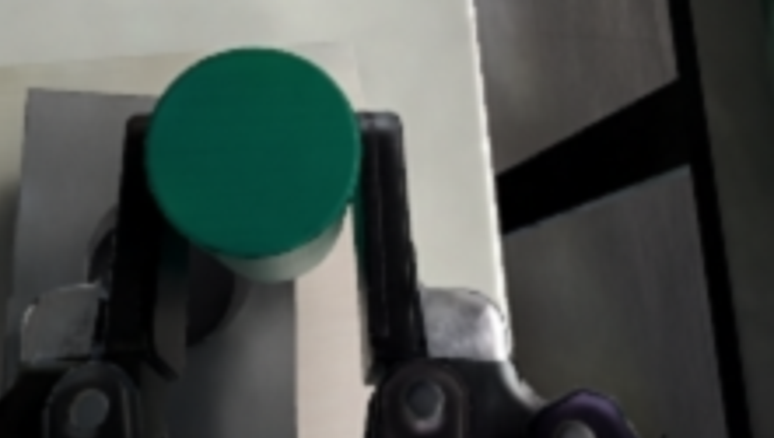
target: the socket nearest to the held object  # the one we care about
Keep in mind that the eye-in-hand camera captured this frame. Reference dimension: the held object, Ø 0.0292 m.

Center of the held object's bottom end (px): [272, 210]
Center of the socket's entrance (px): [171, 264]
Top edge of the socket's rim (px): [175, 183]
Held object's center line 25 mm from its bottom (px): [266, 190]
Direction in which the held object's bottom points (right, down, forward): [-0.02, 0.23, 0.97]
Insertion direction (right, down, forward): [-0.25, 0.28, 0.93]
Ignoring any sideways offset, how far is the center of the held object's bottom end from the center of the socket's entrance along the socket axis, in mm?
Hard to tell from nearly end-on: roughly 0 to 18 mm. A look from the side would settle it.
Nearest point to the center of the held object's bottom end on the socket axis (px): [173, 260]
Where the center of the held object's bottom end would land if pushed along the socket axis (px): [268, 215]
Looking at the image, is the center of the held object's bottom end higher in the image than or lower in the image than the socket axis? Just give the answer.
Higher
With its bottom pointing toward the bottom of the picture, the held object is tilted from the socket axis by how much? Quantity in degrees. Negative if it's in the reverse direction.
-4
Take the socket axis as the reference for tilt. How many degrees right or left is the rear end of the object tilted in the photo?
13° left.
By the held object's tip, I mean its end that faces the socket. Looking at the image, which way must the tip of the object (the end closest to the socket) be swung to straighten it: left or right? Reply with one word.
left
